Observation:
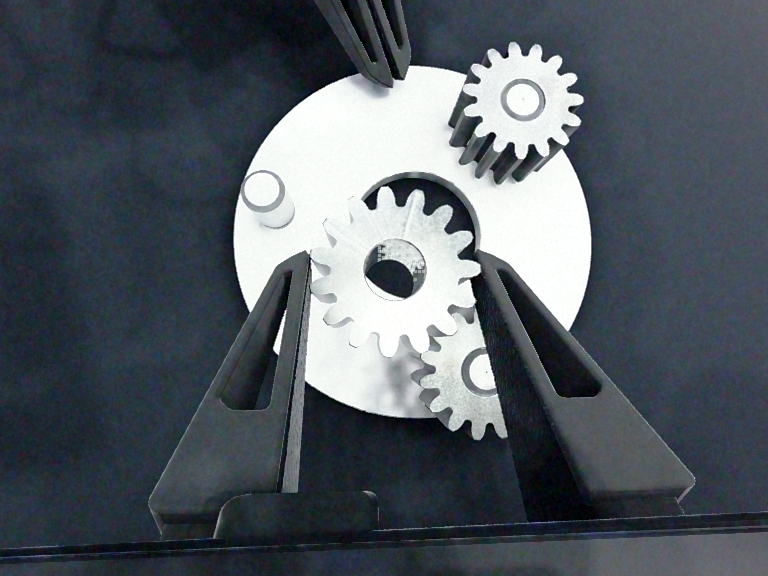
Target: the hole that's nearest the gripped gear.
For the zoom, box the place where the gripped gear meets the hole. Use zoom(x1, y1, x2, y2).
zoom(200, 100, 650, 550)
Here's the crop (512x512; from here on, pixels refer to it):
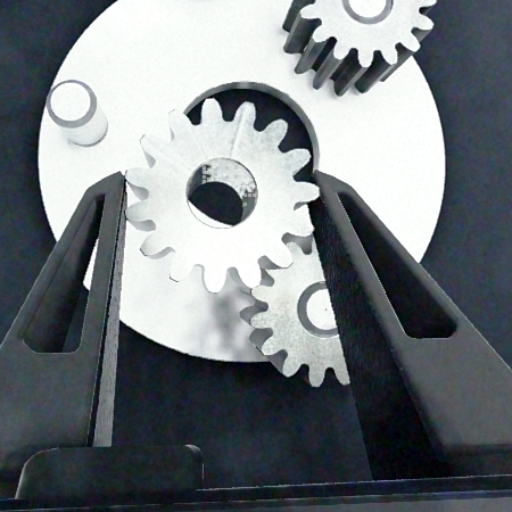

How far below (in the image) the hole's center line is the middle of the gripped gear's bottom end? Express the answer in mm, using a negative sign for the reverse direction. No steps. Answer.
23

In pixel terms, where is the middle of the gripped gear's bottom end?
(215, 208)

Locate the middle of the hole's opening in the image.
(245, 152)

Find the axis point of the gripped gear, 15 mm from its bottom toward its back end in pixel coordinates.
(218, 200)

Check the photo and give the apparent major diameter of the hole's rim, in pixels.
149

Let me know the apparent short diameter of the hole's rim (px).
145

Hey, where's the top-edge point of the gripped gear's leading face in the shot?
(214, 130)

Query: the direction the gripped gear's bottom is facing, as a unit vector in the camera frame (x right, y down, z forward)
[-0.05, 0.12, 0.99]

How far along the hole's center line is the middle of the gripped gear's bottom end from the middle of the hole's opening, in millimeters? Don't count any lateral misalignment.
Hard to tell from nearly end-on: roughly 23 to 42 mm. A look from the side would settle it.

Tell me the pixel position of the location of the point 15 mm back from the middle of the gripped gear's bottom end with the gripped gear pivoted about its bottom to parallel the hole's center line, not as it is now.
(219, 201)

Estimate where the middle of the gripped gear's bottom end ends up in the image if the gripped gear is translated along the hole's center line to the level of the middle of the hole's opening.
(208, 220)

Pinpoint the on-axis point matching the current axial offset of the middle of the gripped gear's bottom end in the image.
(260, 124)

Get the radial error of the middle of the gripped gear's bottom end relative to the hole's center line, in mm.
26
